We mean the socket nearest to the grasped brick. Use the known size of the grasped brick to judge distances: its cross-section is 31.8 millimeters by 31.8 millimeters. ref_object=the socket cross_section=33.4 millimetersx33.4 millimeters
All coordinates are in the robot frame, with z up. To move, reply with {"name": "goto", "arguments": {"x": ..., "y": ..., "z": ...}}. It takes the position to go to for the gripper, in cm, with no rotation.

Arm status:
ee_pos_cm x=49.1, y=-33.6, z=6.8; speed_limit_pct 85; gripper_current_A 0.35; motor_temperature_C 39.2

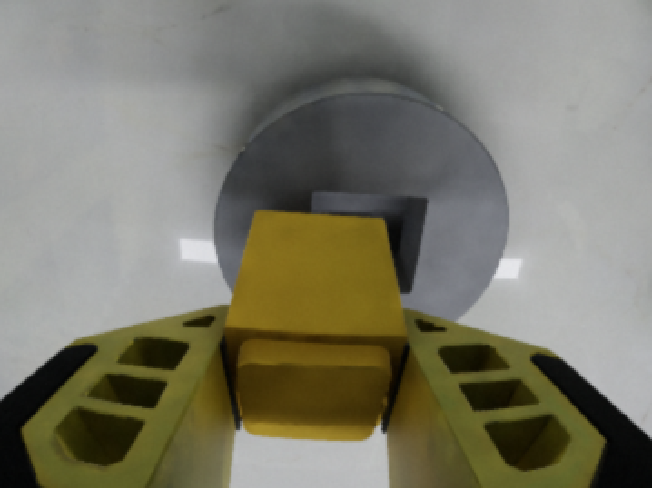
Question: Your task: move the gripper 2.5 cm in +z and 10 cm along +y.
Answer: {"name": "goto", "arguments": {"x": 49.1, "y": -23.6, "z": 9.3}}

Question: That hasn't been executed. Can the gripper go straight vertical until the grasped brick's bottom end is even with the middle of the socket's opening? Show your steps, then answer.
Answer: Now at x=49.1, y=-33.6, z=6.8
Move by x=0.0, y=0.0, z=-1.5
x: 49.1 + 0.0 = 49.1
y: -33.6 + 0.0 = -33.6
z: 6.8 - 1.5 = 5.3
So: {"name": "goto", "arguments": {"x": 49.1, "y": -33.6, "z": 5.3}}

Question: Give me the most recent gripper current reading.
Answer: 0.35 A
